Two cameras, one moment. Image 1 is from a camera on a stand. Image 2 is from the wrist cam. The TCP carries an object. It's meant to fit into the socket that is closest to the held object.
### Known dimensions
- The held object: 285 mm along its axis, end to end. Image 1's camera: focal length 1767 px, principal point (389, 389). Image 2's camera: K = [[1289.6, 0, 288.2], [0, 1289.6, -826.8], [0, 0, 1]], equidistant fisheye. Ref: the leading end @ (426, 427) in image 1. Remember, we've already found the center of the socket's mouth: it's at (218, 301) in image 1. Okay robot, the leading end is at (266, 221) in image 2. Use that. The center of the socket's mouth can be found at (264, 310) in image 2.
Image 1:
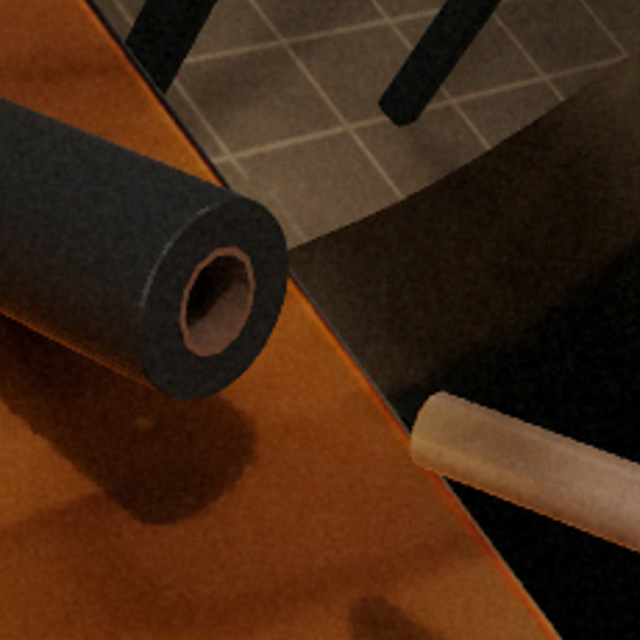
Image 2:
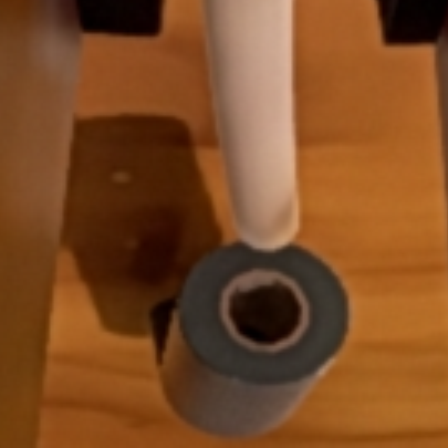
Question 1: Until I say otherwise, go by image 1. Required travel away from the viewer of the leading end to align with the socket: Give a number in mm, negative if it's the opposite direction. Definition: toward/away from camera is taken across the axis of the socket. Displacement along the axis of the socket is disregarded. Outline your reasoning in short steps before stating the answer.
Image 1: leading end at (426, 427), socket at (218, 301)
Image 2: leading end at (266, 221), socket at (264, 310)
Let g be the gap along the axis, d the offset away from image 1's camera, and s the offset downward in image 1
s ≈ 3.1 mm
In image 1 it looks 27.6 mm out along the axis: 0.79 g + 0.61 d - 0.01 s = 27.6
In image 2 it looks -4.9 mm across the axis (right is positive): -1.0 d + 0.08 s = -4.9
Solving: g = 31.0 mm, d = 5.1 mm
Final answer: -5.1
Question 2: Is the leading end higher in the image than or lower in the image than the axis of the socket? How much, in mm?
lower, 3.1 mm
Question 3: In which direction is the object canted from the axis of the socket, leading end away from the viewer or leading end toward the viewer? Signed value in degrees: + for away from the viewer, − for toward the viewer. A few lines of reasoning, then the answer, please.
If it were straight, the object would be seen about 60° from end-on
It's seen about 67° from end-on
Its tail end leans 67 - 60 = 7° away from the viewer, so its leading end points toward the viewer
Final answer: -7
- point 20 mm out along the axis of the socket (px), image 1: (343, 359)
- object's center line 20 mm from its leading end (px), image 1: (582, 484)
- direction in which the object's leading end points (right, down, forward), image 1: [-0.85, -0.30, 0.42]
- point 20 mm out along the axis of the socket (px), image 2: (280, 276)
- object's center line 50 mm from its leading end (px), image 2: (252, 84)
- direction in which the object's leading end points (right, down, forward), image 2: [0.01, 0.90, 0.43]
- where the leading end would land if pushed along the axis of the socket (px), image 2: (243, 280)
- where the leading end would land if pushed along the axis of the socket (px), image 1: (230, 335)
